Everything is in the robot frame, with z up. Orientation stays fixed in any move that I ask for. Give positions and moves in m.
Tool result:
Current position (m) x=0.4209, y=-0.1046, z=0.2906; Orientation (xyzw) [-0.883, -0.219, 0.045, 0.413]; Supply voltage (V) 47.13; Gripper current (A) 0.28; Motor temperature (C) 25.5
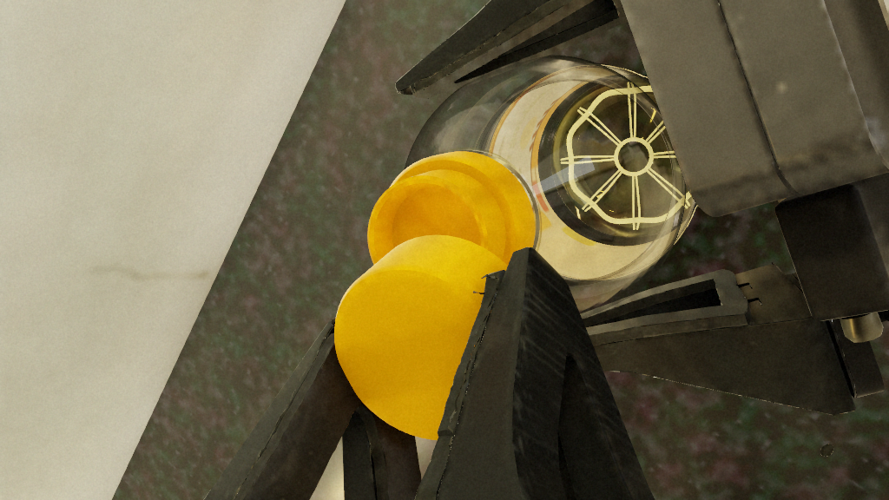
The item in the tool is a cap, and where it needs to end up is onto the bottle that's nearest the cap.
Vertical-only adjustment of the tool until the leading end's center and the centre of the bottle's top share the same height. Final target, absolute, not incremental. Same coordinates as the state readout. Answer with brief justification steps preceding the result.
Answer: Now at x=0.4209, y=-0.1046, z=0.2906
Move by x=0.0000, y=0.0000, z=-0.0211
x: 0.4209 + 0.0000 = 0.4209
y: -0.1046 + 0.0000 = -0.1046
z: 0.2906 - 0.0211 = 0.2695
=> x=0.4209, y=-0.1046, z=0.2695
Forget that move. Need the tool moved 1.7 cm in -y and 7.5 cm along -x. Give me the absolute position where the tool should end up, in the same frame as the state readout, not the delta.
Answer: x=0.3459, y=-0.1216, z=0.2906
